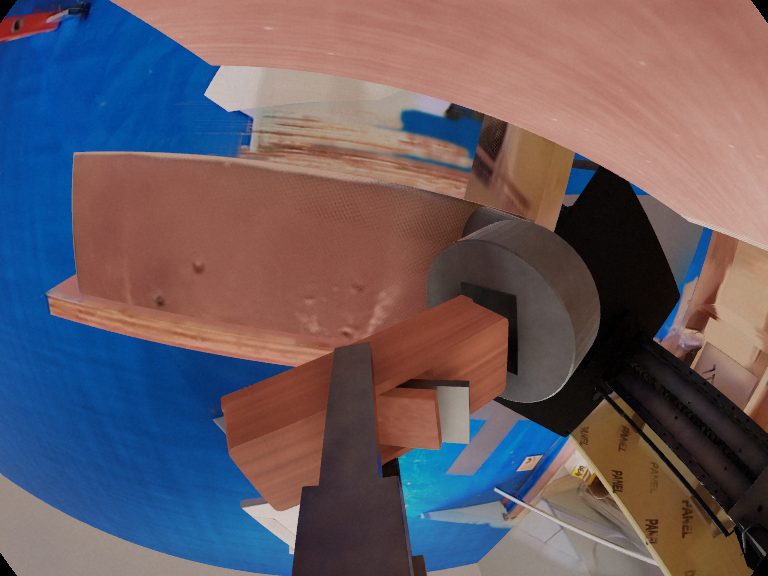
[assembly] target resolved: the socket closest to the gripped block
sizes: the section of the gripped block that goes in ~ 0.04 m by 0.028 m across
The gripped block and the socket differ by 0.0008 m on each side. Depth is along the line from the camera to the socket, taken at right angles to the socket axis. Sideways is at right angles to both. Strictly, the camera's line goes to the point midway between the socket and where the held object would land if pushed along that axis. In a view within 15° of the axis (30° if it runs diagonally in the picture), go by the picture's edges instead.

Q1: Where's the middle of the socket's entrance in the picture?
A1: (490, 329)
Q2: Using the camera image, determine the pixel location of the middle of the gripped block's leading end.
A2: (484, 342)
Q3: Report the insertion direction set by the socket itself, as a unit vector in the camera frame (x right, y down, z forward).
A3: [0.78, -0.41, 0.47]
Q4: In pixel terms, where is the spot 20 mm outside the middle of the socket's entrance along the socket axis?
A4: (461, 352)
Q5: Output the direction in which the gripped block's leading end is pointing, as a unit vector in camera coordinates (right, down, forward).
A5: [0.87, -0.34, 0.36]
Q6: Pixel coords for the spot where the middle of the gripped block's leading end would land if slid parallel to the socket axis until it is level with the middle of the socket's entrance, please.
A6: (491, 337)
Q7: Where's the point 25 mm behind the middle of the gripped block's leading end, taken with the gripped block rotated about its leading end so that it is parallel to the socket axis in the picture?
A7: (446, 374)
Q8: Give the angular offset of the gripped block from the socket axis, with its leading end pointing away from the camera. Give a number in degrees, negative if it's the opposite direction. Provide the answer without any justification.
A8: -4
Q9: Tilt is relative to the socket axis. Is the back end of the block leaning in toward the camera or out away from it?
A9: away
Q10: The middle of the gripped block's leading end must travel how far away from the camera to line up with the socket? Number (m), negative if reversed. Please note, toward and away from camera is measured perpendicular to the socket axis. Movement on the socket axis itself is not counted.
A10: -0.003
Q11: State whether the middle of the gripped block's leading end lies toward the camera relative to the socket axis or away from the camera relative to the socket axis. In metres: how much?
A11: 0.003 m away
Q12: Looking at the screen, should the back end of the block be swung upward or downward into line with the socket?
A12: downward
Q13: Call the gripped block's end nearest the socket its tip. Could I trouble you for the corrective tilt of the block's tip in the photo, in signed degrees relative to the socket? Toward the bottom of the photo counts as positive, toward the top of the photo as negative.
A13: -8°
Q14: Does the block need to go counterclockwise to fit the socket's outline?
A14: Yes
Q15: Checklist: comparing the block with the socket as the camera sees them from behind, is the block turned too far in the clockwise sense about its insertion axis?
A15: Yes
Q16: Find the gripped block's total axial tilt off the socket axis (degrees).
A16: 9
